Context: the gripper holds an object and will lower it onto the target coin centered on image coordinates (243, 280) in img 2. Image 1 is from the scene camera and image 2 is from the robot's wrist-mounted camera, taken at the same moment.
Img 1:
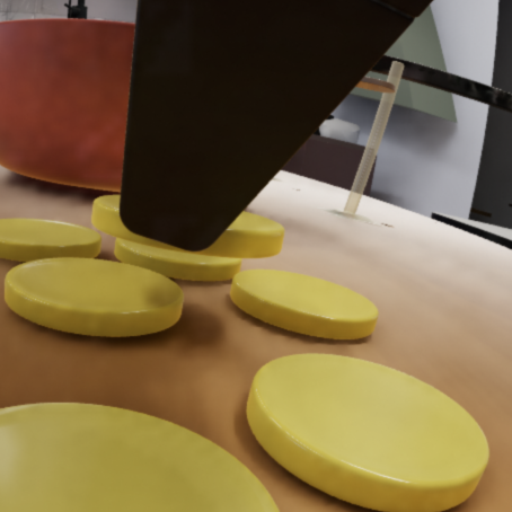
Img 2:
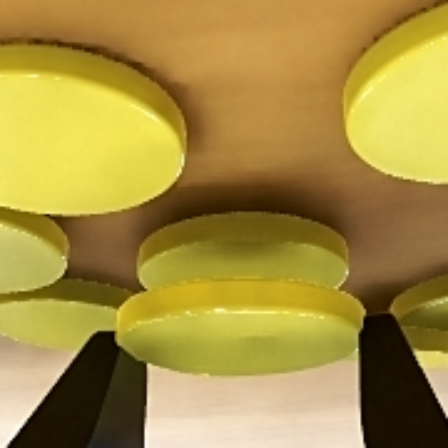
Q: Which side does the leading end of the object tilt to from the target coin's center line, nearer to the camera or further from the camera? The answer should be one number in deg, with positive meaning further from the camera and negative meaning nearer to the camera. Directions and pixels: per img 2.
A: -0.4
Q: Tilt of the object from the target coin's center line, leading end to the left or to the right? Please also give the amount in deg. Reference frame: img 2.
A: 0.8 degrees right
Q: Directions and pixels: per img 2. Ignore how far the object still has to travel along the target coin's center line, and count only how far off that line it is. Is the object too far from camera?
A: No
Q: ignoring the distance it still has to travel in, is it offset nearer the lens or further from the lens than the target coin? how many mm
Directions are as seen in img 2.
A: nearer the lens, 13 mm
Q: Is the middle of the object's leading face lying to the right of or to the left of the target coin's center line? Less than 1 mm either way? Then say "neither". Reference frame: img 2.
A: neither
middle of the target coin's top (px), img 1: (95, 280)
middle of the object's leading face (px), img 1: (186, 234)
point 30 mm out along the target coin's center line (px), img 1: (117, 88)
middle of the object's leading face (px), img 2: (241, 318)
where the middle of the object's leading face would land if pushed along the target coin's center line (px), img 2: (240, 242)
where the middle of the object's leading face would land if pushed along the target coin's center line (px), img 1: (176, 295)
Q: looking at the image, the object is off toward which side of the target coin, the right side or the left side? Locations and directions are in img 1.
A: the right side
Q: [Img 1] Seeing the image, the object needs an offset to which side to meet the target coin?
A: The left
